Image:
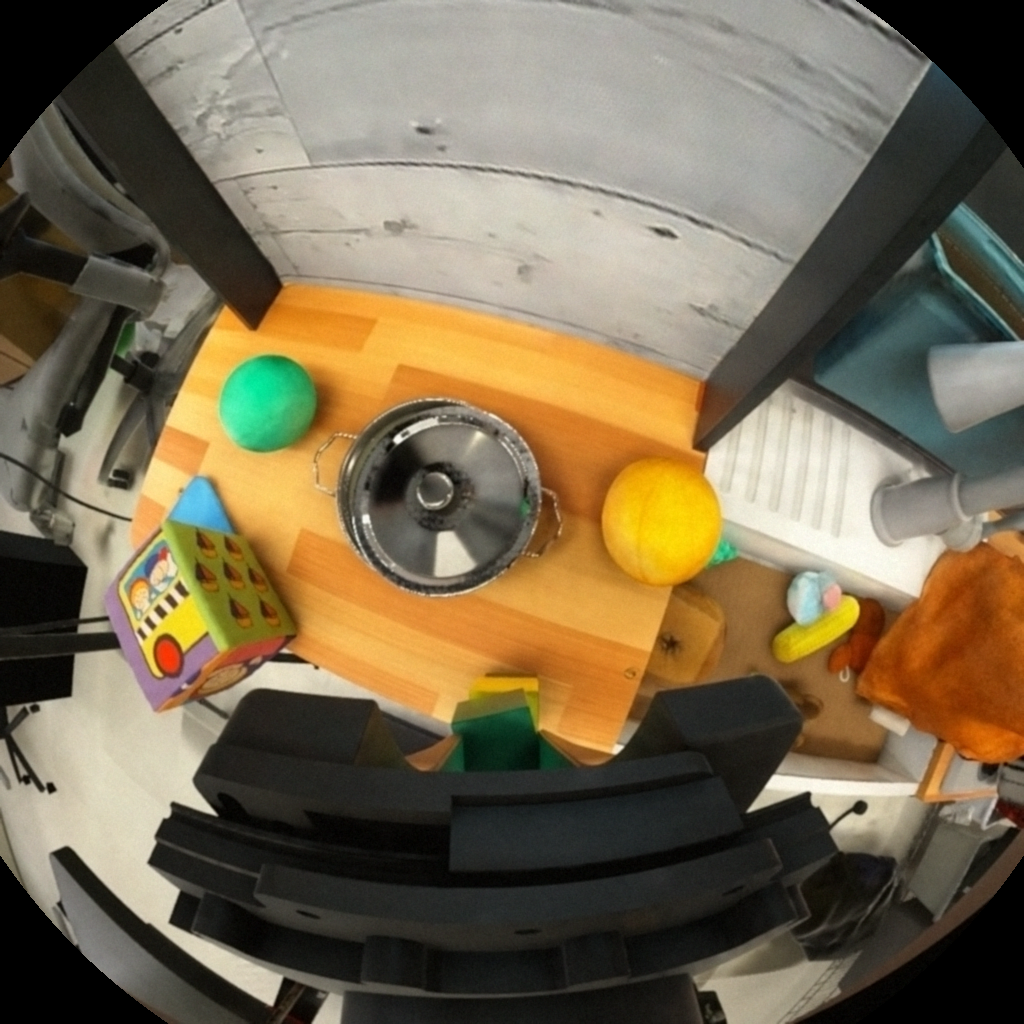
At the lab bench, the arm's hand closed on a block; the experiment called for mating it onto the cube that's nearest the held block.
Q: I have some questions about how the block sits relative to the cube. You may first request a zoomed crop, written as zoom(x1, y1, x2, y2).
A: zoom(440, 630, 590, 780)
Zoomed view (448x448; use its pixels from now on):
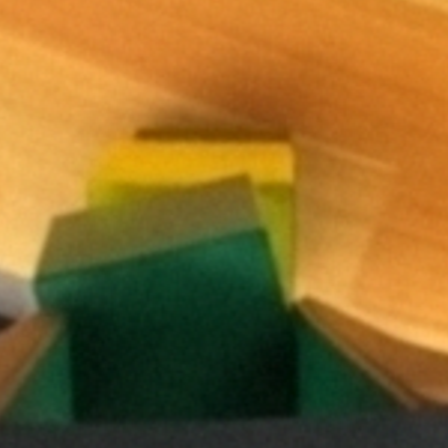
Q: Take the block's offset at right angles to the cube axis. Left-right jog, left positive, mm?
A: -2 mm
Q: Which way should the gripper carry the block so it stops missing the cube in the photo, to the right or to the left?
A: It should carry it to the right.
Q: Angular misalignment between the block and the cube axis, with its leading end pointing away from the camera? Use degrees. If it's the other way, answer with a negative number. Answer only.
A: 1.1
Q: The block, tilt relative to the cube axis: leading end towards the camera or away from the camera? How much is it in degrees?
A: away, 1.1°
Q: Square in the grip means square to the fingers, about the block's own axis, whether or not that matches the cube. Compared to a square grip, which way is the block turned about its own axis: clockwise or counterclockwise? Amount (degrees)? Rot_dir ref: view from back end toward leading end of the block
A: counterclockwise, 12.9°
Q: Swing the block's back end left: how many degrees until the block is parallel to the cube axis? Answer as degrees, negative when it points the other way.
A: 5.0
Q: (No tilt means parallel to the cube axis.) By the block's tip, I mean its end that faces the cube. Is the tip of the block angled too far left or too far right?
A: Too far left
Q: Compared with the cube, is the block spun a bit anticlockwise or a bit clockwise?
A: anticlockwise
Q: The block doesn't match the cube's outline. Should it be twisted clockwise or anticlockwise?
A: clockwise
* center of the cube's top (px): (188, 280)
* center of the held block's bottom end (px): (174, 285)
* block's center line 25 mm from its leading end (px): (176, 349)
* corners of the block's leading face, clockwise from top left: (49, 214), (250, 169), (297, 349), (101, 393)
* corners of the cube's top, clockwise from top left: (83, 180), (294, 183), (292, 373), (87, 368)
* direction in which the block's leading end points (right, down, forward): [-0.04, 0.17, 0.99]
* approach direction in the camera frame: [0.05, 0.17, 0.99]
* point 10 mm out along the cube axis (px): (183, 303)
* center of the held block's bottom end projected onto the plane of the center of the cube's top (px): (175, 281)
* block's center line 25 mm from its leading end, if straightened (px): (158, 349)
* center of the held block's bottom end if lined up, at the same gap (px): (188, 283)
